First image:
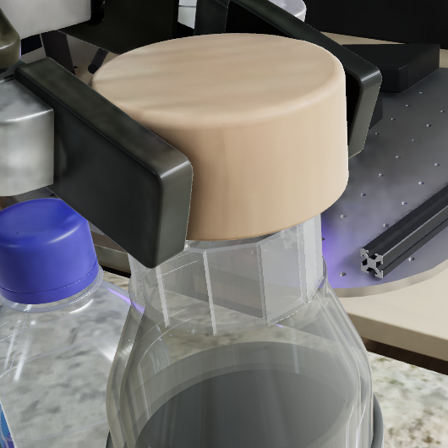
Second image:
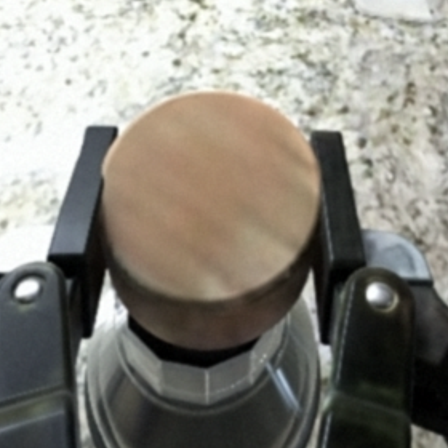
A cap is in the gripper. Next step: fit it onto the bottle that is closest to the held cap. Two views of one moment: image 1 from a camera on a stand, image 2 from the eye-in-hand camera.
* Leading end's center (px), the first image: (230, 182)
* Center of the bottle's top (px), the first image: (221, 200)
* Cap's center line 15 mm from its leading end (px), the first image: (222, 110)
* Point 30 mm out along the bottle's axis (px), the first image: (204, 59)
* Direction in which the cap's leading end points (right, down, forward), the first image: [0.01, 0.85, 0.52]
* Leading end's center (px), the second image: (210, 234)
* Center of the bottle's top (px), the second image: (200, 272)
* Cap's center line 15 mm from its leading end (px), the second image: (210, 202)
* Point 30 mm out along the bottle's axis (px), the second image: (199, 208)
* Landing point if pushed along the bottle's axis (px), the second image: (210, 247)
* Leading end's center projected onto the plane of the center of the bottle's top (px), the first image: (233, 211)

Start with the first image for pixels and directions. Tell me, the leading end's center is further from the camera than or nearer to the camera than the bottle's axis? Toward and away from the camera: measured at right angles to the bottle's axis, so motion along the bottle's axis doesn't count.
Nearer

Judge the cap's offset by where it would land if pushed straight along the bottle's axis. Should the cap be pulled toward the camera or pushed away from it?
pushed

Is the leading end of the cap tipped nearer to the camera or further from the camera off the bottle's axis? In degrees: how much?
1 deg nearer

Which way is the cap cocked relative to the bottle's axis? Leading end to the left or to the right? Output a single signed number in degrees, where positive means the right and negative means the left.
0

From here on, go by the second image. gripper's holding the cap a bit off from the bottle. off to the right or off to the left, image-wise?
to the right

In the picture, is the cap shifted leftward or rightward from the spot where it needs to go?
It's shifted rightward.

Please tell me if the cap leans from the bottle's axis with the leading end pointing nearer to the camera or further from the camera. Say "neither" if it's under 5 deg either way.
neither
